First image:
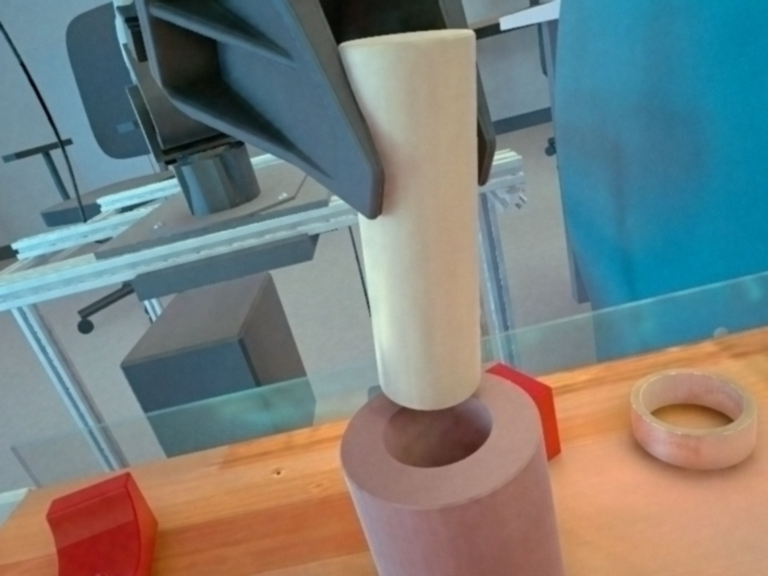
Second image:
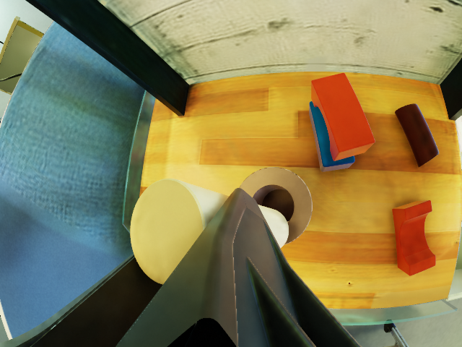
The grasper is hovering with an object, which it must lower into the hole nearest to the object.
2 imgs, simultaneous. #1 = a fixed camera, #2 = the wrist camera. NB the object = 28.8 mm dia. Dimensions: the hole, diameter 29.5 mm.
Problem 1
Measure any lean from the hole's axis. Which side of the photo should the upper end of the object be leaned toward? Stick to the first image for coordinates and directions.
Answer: The left.
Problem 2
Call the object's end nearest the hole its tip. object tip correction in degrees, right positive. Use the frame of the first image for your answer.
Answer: 8
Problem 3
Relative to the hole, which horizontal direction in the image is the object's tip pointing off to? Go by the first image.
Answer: Left
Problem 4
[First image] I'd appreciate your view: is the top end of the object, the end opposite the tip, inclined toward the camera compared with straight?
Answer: Yes
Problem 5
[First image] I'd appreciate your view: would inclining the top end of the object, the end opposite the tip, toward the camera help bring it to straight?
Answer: No
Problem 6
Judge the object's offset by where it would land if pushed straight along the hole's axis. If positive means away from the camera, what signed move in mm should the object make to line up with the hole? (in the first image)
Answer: -15.3 mm
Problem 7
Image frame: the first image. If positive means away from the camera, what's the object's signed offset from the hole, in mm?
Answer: +15.3 mm
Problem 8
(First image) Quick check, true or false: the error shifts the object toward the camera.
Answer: False
